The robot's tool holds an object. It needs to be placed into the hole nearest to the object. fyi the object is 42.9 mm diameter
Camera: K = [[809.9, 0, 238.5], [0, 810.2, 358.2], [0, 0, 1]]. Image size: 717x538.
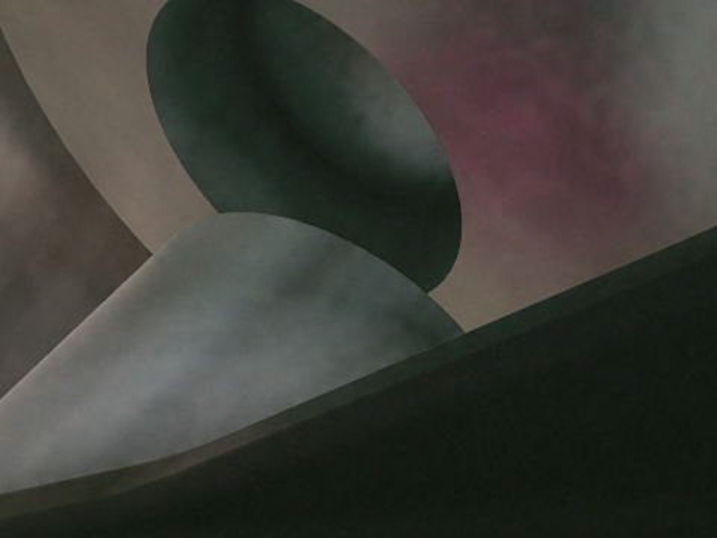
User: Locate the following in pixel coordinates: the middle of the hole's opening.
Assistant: (291, 163)

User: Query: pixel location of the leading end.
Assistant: (324, 379)

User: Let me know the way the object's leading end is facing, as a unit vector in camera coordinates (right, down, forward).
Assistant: [0.57, -0.65, 0.50]

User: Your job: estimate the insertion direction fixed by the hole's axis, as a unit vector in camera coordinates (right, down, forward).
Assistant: [0.61, -0.71, 0.35]

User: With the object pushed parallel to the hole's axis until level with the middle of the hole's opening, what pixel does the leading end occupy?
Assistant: (419, 261)

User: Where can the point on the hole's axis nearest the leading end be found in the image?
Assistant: (188, 272)

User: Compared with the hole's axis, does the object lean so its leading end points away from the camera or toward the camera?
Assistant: away

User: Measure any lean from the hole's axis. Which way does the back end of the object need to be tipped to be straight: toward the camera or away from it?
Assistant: The back end needs to be tipped away from the camera.

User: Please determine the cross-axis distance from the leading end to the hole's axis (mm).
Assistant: 18.4 mm
